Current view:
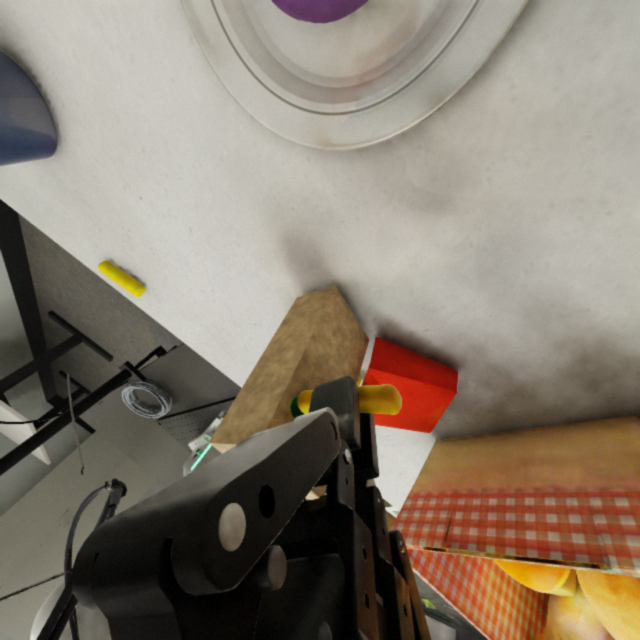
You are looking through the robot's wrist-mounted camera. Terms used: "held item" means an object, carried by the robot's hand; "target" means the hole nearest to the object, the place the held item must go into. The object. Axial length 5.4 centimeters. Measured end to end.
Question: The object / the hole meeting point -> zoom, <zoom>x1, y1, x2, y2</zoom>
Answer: <zoom>270, 350, 420, 500</zoom>
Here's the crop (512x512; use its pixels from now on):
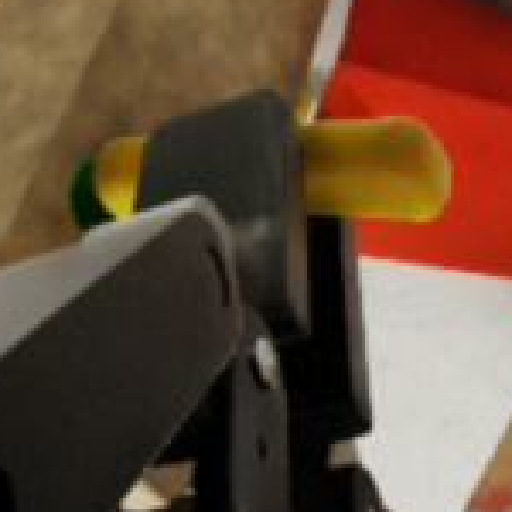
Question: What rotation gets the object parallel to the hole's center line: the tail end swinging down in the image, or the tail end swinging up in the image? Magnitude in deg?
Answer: 0.5° up
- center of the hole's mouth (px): (103, 204)
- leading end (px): (113, 182)
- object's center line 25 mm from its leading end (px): (244, 177)
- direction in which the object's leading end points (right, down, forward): [-0.79, 0.19, 0.58]
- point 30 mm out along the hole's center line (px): (266, 199)
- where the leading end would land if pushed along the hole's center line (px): (108, 182)
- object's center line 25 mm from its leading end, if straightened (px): (246, 175)
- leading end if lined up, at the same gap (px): (107, 204)
